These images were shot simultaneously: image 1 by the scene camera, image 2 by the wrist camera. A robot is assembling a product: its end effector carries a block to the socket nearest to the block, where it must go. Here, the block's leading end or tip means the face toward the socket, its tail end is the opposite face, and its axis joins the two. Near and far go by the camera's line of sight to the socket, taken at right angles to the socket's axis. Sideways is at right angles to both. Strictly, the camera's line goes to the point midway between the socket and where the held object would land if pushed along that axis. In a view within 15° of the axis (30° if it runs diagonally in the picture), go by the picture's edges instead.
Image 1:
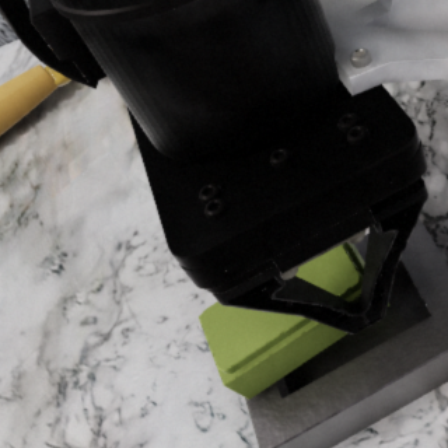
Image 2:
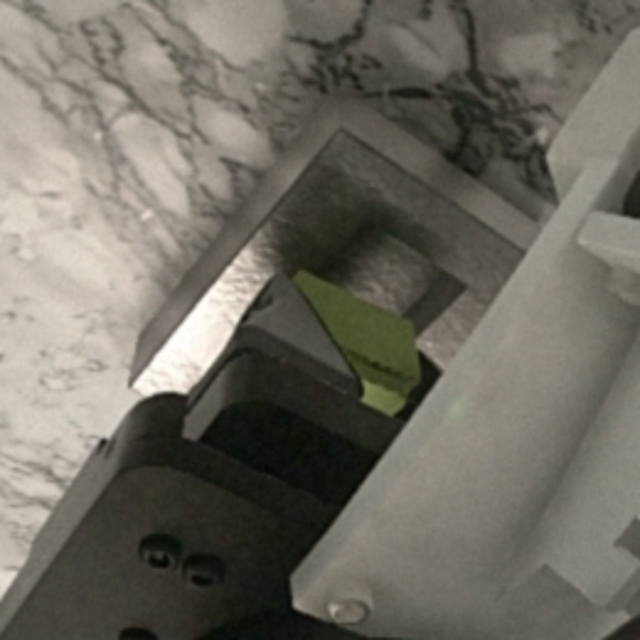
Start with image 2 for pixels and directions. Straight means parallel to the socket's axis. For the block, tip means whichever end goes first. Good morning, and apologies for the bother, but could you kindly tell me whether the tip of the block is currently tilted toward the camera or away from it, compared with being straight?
Toward
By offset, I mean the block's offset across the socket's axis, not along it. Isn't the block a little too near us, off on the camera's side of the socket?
No
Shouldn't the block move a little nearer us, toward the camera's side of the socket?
Yes
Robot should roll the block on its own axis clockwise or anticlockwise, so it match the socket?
clockwise
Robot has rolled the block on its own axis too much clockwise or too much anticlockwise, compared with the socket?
anticlockwise
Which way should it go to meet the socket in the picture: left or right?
Right
